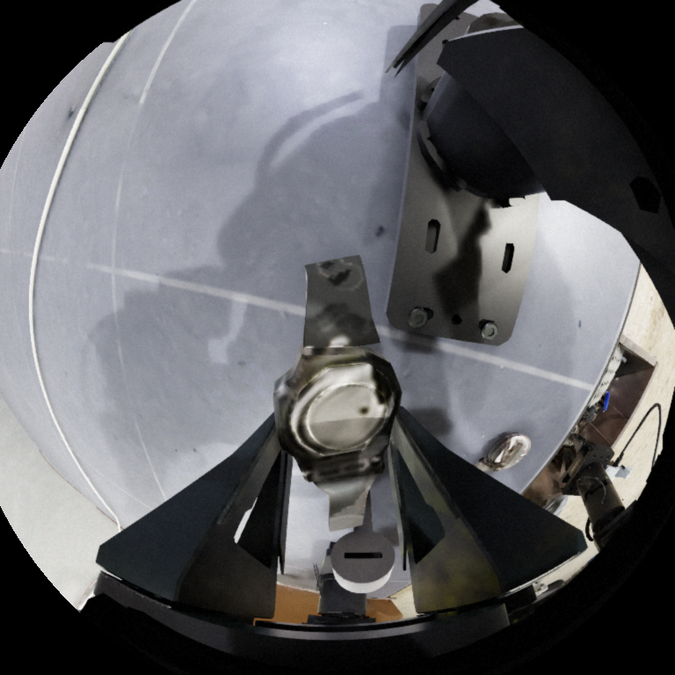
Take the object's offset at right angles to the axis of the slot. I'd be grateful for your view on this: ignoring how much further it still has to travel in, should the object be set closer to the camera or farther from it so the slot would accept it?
closer
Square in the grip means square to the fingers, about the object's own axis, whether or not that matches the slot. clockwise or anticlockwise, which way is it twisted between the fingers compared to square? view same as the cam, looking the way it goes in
anticlockwise
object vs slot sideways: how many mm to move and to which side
10 mm, right
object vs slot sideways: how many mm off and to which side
10 mm, left
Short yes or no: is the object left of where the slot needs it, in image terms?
Yes
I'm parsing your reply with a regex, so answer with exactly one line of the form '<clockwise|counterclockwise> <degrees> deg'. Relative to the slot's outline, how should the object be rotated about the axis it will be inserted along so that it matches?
clockwise 17.2 deg
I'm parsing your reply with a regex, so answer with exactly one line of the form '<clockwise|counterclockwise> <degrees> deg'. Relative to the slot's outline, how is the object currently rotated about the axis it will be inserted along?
counterclockwise 17.2 deg
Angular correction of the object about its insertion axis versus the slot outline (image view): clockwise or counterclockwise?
clockwise
